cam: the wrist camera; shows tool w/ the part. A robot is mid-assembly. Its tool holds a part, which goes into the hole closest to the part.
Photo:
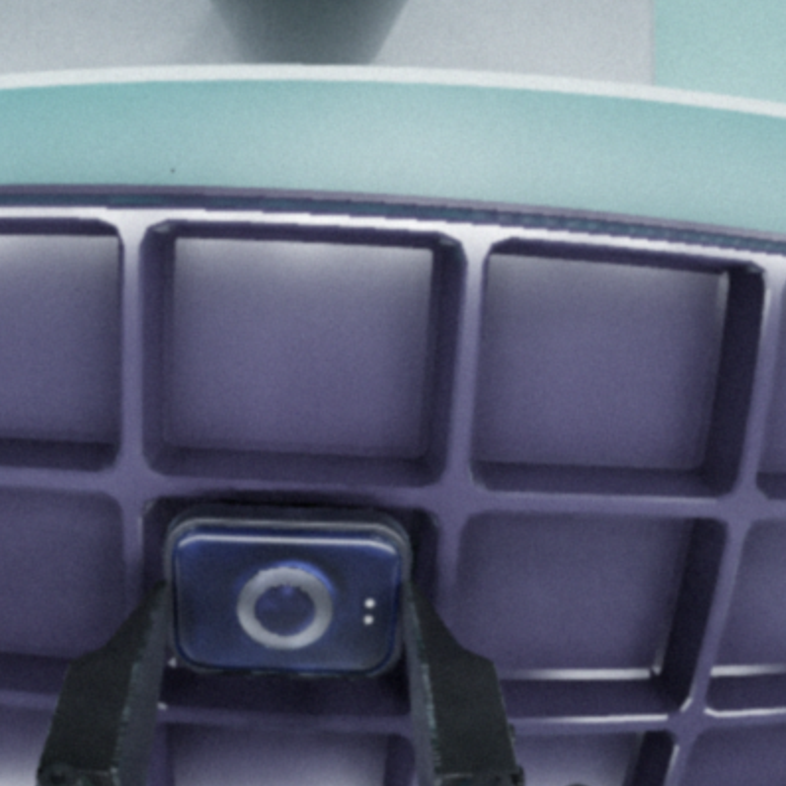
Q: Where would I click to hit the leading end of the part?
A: [286, 585]
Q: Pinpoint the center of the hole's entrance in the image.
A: [286, 616]
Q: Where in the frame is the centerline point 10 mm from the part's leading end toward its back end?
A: [284, 609]
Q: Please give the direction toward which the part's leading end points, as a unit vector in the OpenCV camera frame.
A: [0.03, -0.32, 0.95]
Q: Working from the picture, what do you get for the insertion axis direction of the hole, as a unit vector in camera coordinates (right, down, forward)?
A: [0.03, -0.26, 0.97]
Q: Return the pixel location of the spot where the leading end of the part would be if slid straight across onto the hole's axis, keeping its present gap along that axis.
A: [285, 635]
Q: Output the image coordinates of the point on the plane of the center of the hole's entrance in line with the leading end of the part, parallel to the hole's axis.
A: [287, 568]
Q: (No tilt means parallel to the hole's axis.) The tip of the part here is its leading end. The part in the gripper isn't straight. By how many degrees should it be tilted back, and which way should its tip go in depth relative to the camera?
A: 4°, tip away from the camera
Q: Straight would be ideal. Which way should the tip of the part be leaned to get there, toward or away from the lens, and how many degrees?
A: Away from the lens, 4°
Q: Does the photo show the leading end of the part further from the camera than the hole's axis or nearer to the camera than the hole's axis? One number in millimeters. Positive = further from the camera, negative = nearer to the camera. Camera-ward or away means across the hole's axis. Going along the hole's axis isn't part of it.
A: -12.3
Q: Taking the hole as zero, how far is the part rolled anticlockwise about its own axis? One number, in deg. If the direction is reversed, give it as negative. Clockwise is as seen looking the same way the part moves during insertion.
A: +1
